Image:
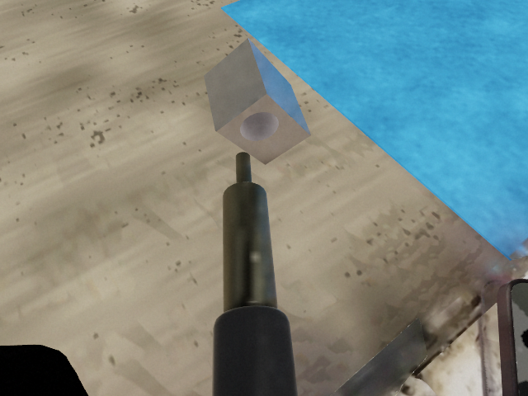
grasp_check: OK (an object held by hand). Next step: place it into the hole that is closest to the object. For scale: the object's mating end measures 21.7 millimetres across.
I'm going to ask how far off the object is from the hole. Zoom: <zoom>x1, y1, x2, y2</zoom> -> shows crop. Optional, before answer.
<zoom>110, 50, 370, 310</zoom>
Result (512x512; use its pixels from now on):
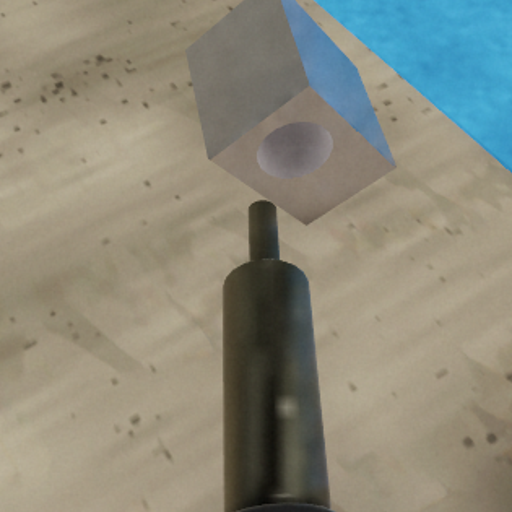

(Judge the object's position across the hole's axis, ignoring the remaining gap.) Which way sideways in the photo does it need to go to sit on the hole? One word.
right

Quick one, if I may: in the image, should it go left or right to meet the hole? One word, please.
right

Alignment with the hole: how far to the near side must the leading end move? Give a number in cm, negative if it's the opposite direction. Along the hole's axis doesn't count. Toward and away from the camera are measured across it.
-0.85

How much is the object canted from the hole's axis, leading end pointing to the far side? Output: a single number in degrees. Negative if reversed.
+5

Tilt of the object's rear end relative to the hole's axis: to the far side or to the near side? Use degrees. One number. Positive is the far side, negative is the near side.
-5

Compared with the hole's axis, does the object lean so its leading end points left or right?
Right

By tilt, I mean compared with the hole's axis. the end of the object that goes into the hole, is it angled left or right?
right
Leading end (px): (262, 209)
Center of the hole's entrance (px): (295, 151)
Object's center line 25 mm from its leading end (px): (266, 282)
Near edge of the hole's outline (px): (288, 123)
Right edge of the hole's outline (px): (332, 140)
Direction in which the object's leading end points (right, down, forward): [-0.07, -0.81, 0.59]
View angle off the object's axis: 47°

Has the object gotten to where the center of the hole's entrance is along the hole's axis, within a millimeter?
No
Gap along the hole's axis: 2.53 cm
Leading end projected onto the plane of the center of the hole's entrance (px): (245, 144)
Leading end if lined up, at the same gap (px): (314, 214)
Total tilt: 9°
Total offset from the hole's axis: 1.62 cm
